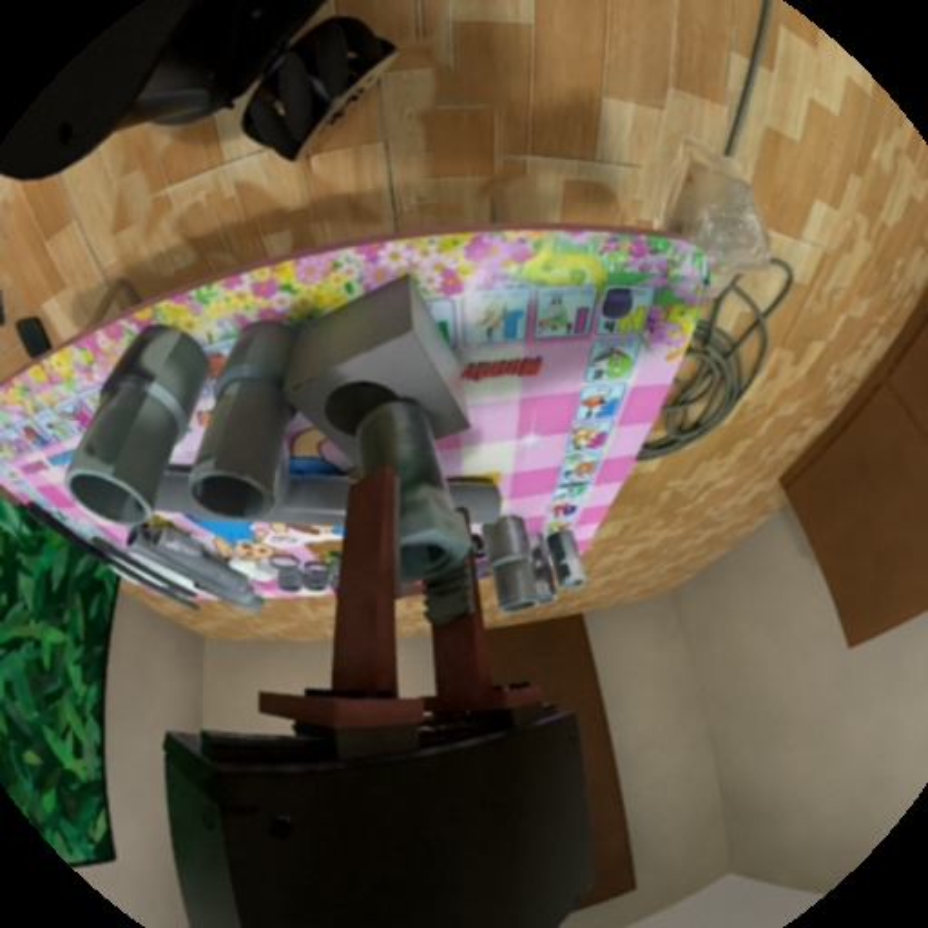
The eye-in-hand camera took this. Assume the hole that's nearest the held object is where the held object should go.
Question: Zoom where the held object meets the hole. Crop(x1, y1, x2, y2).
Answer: crop(190, 300, 530, 640)
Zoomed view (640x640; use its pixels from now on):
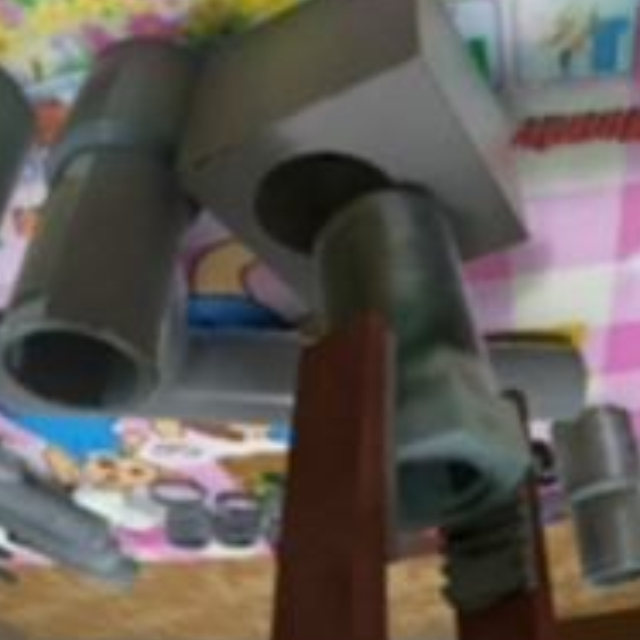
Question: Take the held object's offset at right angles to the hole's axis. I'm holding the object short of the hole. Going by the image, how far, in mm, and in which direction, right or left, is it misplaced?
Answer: 13 mm, right
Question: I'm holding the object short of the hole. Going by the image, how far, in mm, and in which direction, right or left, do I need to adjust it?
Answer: 13 mm, left
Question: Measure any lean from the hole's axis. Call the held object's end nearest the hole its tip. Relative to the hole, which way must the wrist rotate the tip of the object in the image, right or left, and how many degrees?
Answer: Right, 6 degrees
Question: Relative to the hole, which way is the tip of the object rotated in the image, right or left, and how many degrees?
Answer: Left, 6 degrees
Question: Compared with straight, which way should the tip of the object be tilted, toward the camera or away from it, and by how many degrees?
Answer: Toward the camera, 6°
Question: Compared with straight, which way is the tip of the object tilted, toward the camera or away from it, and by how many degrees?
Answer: Away from the camera, 6°
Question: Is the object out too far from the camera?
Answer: Yes
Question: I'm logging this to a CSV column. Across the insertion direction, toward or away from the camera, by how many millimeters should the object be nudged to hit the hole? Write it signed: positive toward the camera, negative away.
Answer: 5
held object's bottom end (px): (382, 245)
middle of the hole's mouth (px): (327, 208)
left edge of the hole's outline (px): (253, 208)
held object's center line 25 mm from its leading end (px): (398, 325)
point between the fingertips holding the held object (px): (419, 378)
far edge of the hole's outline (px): (329, 257)
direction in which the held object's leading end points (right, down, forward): [-0.25, -0.73, 0.64]
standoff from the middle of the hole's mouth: 7 mm
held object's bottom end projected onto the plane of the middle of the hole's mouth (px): (382, 222)
